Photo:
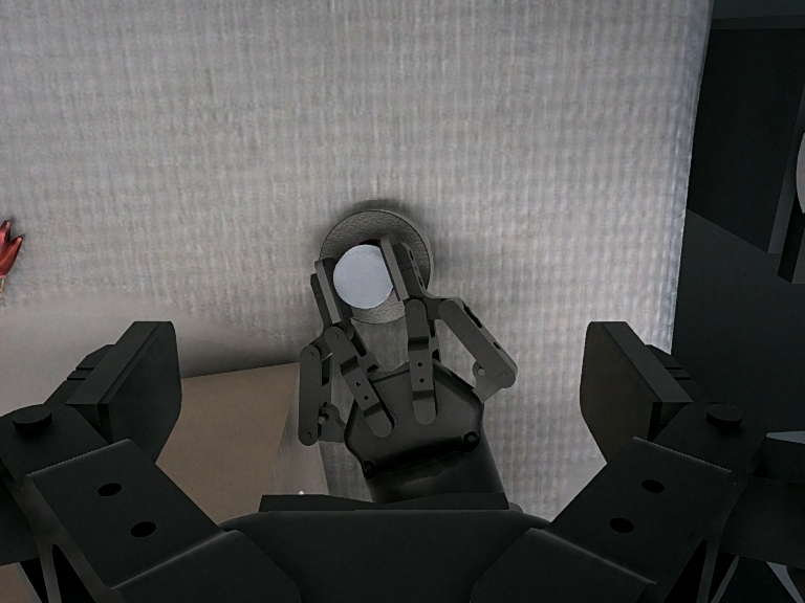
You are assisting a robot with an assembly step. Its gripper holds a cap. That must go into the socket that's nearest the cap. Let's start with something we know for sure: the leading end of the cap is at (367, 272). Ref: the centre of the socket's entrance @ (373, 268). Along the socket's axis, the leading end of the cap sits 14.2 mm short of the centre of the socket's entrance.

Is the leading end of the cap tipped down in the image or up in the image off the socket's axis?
Up

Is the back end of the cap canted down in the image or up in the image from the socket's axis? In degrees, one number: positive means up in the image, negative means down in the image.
-9.7

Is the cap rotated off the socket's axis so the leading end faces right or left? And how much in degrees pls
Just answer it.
3.4° left

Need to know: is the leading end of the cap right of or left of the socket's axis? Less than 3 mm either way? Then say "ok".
ok

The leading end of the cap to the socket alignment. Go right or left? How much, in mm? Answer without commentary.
0.3 mm right
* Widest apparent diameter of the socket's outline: 59 px
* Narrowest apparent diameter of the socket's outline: 56 px
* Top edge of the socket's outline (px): (373, 238)
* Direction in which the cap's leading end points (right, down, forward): [0.13, -0.33, 0.93]
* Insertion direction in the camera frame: [0.19, -0.17, 0.97]
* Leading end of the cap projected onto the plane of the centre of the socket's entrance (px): (372, 269)
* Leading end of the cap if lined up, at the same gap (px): (368, 271)
